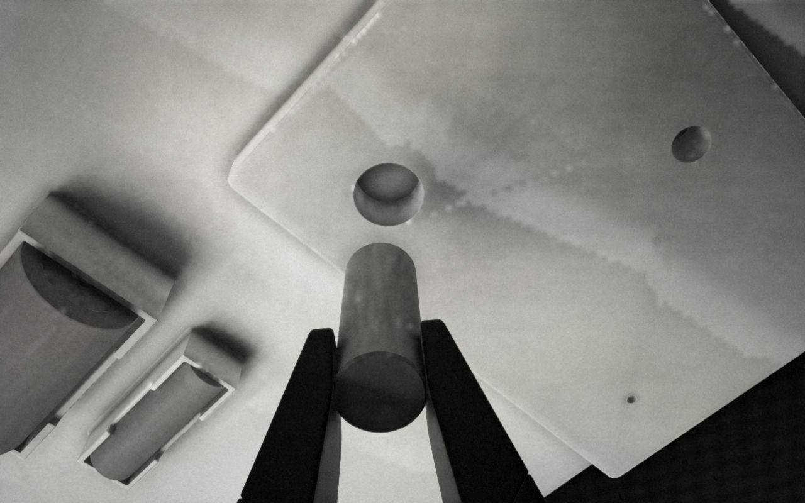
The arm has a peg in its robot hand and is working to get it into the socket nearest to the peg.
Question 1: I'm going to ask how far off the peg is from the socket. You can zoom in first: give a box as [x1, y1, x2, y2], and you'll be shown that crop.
[120, 90, 520, 490]
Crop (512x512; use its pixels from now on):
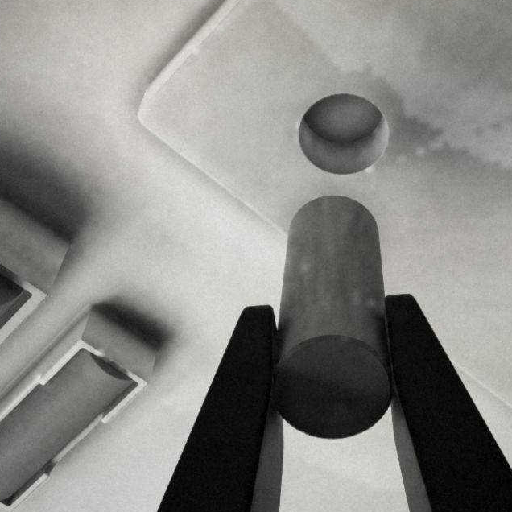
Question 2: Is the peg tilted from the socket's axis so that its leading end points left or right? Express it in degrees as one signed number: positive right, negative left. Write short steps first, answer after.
Leading end at [333, 236]
30 mm back along its center line: [332, 318]
If it were straight, that would be at [334, 340]
The difference has a component of 1.2 px left
At about 6.66 px/mm, that's 1.2 / 6.66 = 0.2 mm
Its rear end leans asin(0.2 / 30) = 0° that way
Answer: 0
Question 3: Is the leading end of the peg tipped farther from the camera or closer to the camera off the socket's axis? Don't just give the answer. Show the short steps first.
Leading end at [333, 236]
30 mm back along its center line: [332, 318]
If it were straight, that would be at [334, 340]
The difference has a component of 21.1 px closer to the camera
At about 5.34 px/mm, that's 21.1 / 5.34 = 4.0 mm
Its rear end leans asin(4.0 / 30) = 8° that way, so its leading end points farther from the camera
Answer: Farther
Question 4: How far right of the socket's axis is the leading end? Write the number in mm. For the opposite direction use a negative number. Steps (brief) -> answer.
Leading end at [333, 236], socket at [343, 135]
Gap along the axis ≈ 19.2 mm
Pushed straight in, it lands at [333, 184]
Its miss has a component of 11.6 px left
Scale that way ≈ 5.2 px/mm
Offset = 11.6 / 5.2 = 2.2 mm
Answer: -2.2
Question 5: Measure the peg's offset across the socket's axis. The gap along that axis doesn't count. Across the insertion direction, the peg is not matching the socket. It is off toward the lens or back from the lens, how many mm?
Back from the lens, 10.6 mm.
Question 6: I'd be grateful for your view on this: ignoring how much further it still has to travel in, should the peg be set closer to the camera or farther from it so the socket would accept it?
closer
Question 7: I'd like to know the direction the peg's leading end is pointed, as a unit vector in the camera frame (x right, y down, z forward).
[-0.02, -0.38, 0.92]
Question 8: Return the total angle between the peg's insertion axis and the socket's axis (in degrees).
8°
